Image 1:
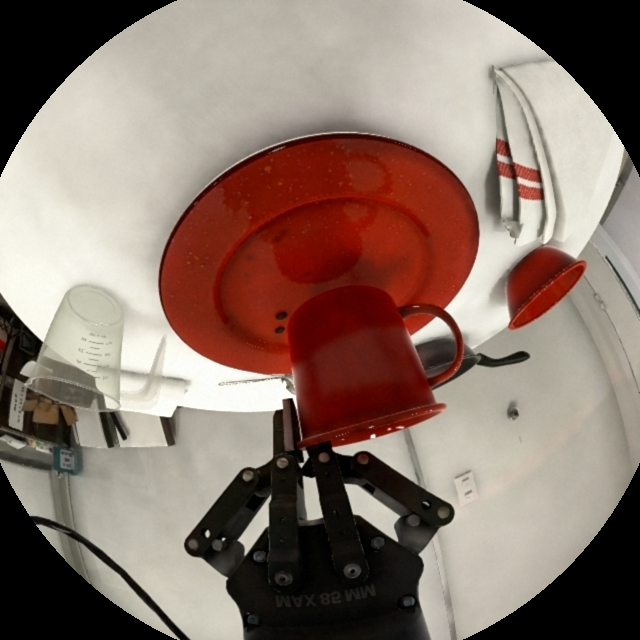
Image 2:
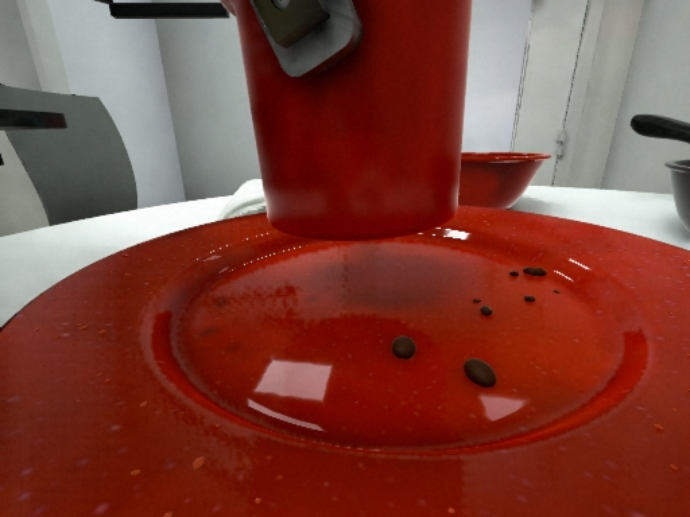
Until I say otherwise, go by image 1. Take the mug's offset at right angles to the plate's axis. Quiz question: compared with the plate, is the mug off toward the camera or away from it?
Toward it

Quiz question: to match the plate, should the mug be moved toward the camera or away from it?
Away from it

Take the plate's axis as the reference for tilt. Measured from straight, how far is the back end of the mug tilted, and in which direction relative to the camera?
2°, toward the camera

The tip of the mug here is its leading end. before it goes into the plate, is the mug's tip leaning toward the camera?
no
